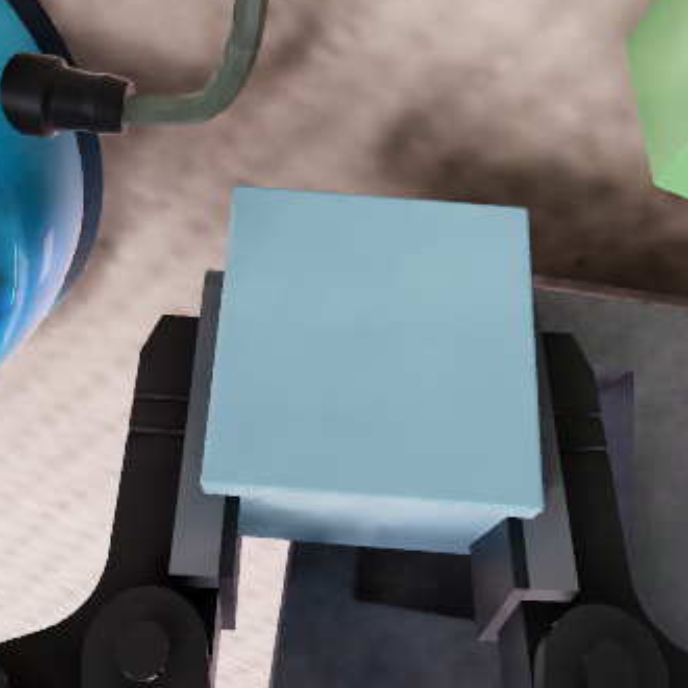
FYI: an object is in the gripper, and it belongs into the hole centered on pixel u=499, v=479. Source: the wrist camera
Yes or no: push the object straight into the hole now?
No. Swing the object's rear end 3° toward the bottom of the picture, pivoting on its leading end. Roll it 5° clockwise, as seen from its rear end. Move the object 20.6 mm to the right and 8.2 mm toward the bottom of the picture. Then guide it straight in.
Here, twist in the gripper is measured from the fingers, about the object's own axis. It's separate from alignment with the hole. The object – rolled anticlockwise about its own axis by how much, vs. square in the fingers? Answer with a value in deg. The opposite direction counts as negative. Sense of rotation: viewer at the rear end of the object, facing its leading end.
-2
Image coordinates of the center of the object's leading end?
(353, 413)
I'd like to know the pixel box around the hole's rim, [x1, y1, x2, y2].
[351, 331, 634, 648]
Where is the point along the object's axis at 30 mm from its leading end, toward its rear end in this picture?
(376, 352)
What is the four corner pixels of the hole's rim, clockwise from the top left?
(382, 331), (634, 370), (633, 648), (351, 599)
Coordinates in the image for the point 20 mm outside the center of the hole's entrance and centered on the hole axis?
(530, 458)
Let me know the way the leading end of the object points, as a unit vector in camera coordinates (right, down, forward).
[-0.05, 0.51, 0.86]
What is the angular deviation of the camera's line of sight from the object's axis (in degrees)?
14°
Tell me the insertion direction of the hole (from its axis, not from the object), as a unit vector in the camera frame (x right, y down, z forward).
[-0.02, 0.47, 0.88]
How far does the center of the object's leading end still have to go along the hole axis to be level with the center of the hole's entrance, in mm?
Unclear when looking along the axis: probably 0 to 12 mm. A look from the side would help.
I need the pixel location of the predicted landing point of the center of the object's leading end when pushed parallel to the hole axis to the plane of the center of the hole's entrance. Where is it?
(352, 418)
